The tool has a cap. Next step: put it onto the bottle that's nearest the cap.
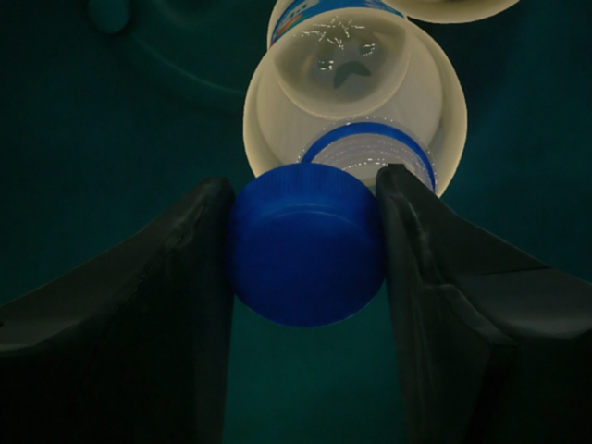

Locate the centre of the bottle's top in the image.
(369, 216)
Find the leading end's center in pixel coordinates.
(305, 230)
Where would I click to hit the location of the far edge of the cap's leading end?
(311, 291)
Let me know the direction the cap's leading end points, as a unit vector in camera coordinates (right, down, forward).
[0.00, -0.55, 0.84]
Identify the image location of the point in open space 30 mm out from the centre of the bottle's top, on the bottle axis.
(383, 293)
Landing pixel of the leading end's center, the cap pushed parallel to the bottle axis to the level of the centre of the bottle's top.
(305, 222)
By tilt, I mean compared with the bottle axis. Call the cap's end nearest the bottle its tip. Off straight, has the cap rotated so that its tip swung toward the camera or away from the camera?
Toward the camera
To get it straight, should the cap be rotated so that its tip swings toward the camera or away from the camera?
Away from the camera
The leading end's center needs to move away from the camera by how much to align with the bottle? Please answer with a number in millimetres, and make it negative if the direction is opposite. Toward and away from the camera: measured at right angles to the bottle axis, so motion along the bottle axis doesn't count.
-0.1
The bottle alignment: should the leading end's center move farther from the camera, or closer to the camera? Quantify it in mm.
0.1 mm closer
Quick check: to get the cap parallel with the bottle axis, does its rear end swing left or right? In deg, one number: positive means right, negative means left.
-1
